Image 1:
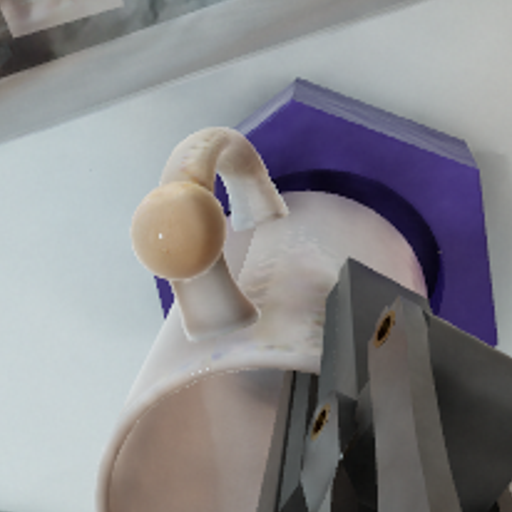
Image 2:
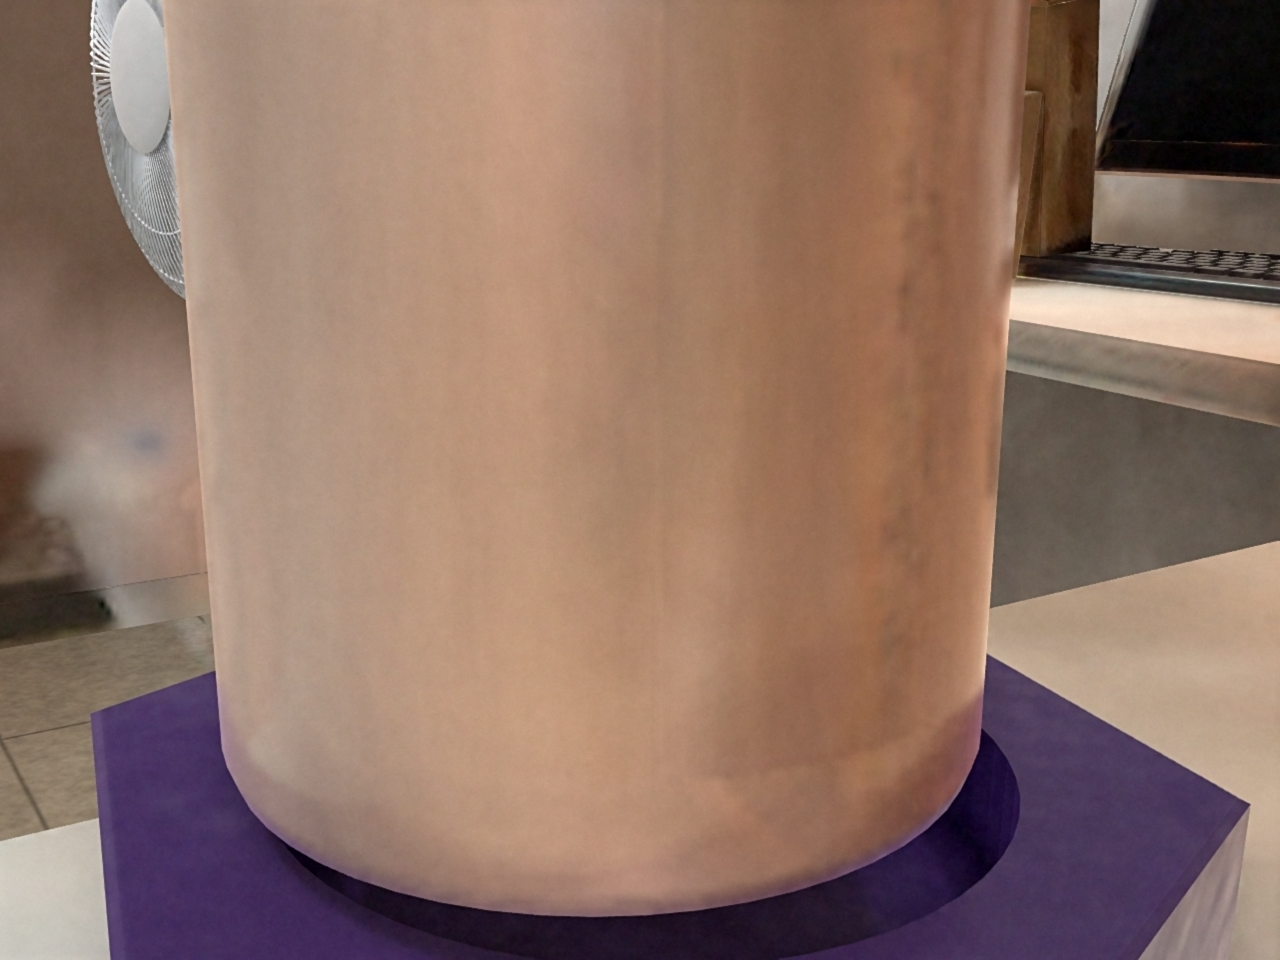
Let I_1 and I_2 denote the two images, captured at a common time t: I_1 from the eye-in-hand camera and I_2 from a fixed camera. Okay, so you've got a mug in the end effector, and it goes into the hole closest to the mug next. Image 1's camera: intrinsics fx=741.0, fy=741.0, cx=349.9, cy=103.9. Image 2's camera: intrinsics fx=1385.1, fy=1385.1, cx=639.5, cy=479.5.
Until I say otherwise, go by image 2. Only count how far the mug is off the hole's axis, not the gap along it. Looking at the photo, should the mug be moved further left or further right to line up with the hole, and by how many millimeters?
Further right, 4.4 mm
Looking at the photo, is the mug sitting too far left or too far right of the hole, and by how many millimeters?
Too far left, 4.4 mm
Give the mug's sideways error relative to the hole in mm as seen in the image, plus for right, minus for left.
-4.4 mm
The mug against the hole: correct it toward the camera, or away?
away
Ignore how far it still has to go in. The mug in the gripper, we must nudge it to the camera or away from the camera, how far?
Away from the camera, 4.1 mm.
